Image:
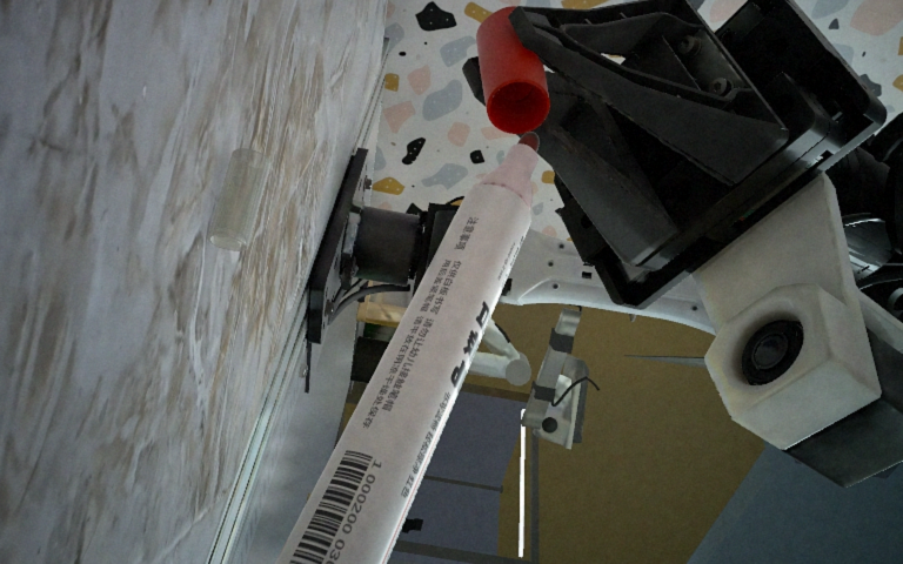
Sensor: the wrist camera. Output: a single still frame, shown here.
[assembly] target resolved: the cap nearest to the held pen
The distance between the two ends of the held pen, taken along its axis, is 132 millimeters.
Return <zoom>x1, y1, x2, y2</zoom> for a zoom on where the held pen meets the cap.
<zoom>440, 50, 620, 230</zoom>
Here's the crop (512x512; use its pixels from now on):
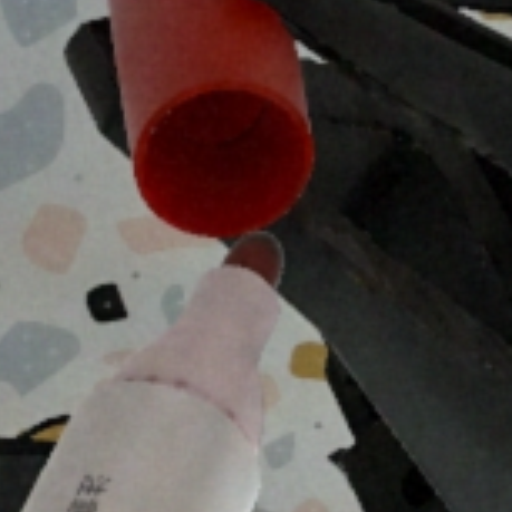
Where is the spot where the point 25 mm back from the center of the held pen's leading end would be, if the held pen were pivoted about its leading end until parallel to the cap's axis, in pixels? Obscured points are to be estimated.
[296, 424]
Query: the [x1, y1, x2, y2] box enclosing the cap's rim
[145, 91, 301, 228]
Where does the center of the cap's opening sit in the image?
[223, 162]
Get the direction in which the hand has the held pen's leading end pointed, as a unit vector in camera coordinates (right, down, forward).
[0.35, -0.74, 0.57]
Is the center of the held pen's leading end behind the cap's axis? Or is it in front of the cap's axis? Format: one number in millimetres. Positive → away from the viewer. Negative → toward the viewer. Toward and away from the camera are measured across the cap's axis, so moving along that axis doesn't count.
2.1
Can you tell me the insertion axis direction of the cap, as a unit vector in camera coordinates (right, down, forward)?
[-0.02, -0.70, 0.72]
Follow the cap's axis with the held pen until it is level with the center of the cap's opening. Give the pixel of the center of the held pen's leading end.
[256, 177]
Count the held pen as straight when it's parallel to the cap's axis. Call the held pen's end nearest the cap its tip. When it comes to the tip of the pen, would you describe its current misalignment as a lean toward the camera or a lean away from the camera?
Toward
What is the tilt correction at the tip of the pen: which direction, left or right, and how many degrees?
Left, 22.9°
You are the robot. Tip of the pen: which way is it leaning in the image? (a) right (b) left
a
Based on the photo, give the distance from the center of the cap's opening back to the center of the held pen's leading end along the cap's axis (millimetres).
9.5 mm
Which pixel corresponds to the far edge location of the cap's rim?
[233, 227]
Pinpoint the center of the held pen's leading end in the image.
[266, 238]
